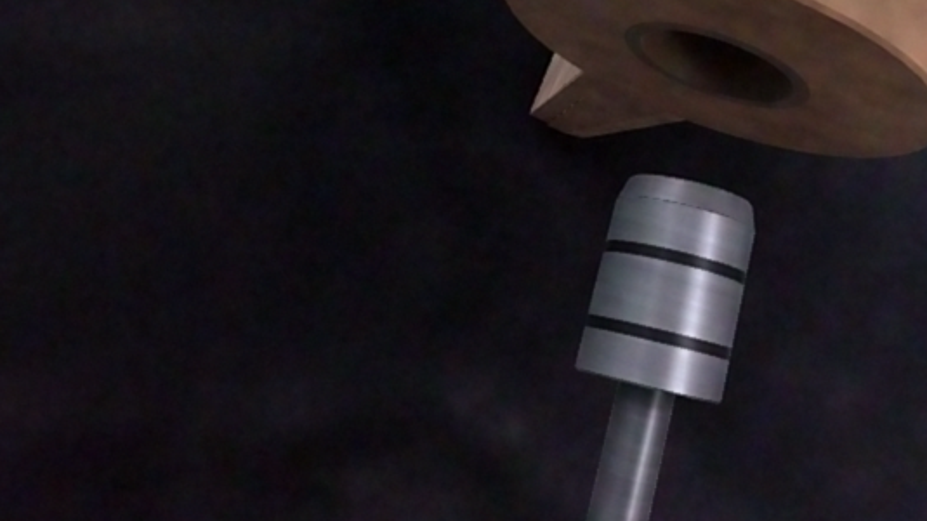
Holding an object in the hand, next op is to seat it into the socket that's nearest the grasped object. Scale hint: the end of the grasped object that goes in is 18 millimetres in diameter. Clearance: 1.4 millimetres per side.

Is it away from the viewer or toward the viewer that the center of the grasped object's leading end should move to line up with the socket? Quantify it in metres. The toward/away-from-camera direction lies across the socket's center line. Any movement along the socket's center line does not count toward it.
toward, 0.0051 m
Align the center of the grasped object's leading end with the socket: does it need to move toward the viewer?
yes
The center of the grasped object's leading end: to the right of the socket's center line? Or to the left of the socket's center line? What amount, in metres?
right, 0.0021 m
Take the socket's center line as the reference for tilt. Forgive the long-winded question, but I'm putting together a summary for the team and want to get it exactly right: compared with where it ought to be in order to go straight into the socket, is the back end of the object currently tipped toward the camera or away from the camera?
Away
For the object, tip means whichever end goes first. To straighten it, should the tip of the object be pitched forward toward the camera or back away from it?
The tip should be pitched back away from the camera.
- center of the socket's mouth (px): (715, 67)
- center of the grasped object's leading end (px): (690, 192)
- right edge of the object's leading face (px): (755, 207)
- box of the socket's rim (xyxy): [639, 30, 793, 102]
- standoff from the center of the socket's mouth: 0.0153 m
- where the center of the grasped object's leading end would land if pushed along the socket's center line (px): (727, 84)
